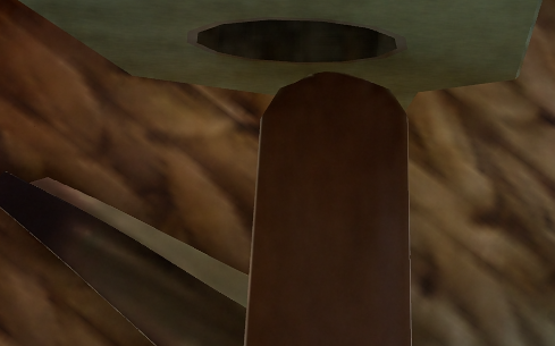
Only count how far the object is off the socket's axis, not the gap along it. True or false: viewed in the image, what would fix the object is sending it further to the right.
False

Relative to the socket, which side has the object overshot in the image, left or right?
Right

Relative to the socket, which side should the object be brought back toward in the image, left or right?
Left

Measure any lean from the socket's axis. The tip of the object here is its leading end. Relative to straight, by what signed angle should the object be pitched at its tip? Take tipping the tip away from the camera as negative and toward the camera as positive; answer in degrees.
+2°
